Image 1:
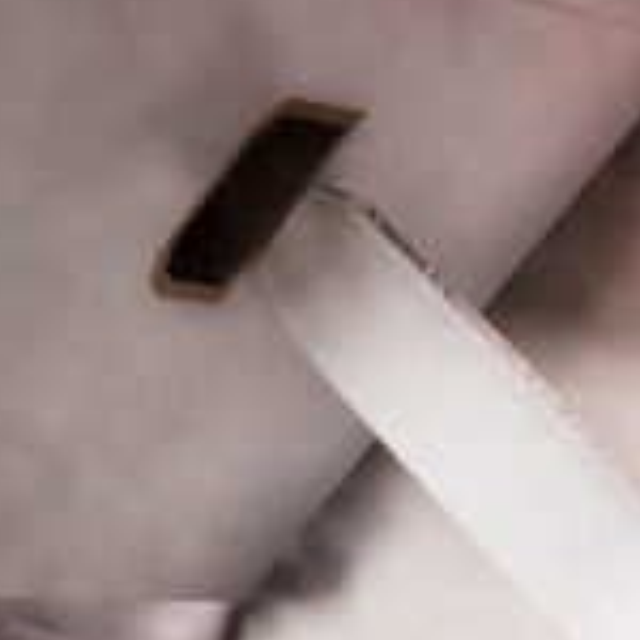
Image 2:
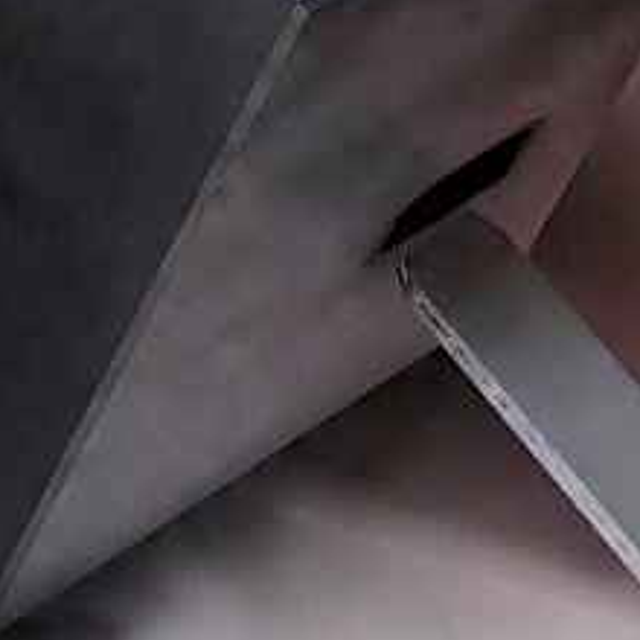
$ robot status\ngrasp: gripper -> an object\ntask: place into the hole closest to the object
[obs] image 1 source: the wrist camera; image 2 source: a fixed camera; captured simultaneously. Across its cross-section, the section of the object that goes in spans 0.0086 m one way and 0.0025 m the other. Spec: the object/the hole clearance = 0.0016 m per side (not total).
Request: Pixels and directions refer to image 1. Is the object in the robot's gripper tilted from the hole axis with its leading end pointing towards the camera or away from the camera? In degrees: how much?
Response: 5° towards
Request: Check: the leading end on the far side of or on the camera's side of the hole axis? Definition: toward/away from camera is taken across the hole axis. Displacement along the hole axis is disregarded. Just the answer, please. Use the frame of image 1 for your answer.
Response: Far side
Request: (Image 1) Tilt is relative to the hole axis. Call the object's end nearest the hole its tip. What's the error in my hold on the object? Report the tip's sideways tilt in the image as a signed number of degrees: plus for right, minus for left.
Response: -8°
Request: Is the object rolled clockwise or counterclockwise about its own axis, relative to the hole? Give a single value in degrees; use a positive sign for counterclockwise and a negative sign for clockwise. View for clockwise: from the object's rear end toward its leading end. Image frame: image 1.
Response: -1
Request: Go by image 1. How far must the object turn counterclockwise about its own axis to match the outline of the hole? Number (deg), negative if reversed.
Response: +1
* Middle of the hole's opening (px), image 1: [246, 202]
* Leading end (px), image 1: [288, 230]
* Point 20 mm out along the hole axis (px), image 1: [440, 478]
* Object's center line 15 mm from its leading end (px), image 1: [467, 418]
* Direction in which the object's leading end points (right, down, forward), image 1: [-0.65, -0.69, 0.31]
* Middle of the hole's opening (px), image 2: [456, 188]
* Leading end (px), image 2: [432, 237]
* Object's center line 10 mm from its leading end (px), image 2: [543, 361]
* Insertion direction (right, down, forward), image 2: [-0.68, -0.69, 0.25]
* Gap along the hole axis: 0.5 mm
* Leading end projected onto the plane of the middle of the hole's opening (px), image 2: [425, 231]
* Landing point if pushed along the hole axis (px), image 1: [283, 223]
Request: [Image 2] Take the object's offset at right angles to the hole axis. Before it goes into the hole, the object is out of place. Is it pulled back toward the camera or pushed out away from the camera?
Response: Pushed out
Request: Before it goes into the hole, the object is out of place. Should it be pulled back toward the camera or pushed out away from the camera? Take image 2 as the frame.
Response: Pulled back
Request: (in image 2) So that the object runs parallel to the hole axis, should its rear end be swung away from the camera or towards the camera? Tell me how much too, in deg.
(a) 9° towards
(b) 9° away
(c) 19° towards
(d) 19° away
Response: a
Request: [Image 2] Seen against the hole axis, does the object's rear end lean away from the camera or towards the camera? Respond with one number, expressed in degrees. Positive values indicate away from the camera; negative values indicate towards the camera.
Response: +9
